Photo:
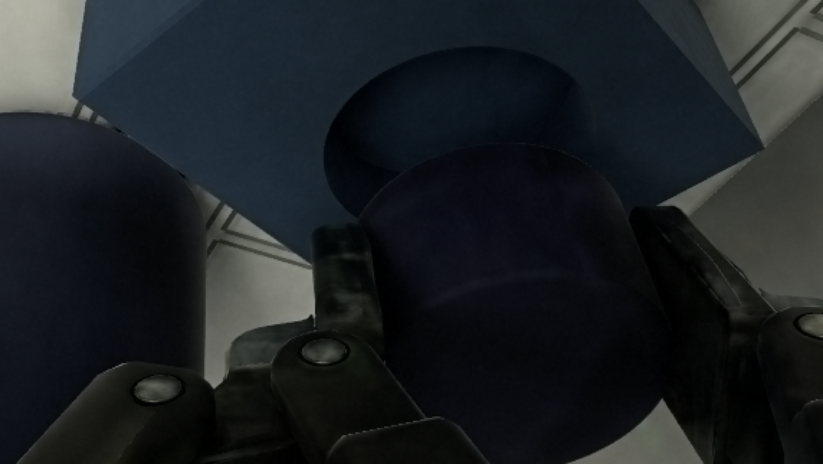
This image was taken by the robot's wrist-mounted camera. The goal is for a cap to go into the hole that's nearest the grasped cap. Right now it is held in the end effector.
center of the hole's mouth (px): [458, 152]
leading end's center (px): [484, 247]
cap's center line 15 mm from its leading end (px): [501, 319]
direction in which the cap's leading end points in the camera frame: [-0.01, -0.66, 0.75]
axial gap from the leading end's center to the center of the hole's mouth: 16 mm
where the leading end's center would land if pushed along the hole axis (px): [469, 174]

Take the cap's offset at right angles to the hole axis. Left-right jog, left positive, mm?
1 mm

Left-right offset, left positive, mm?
-1 mm

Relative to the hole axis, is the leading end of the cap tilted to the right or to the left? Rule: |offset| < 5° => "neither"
neither

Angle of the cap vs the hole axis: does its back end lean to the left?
no

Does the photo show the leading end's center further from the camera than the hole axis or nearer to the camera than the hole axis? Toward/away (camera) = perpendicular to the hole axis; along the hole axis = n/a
further

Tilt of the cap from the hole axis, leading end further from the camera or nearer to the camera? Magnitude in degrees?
5° further

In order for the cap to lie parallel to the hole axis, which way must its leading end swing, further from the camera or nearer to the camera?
nearer
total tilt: 6°
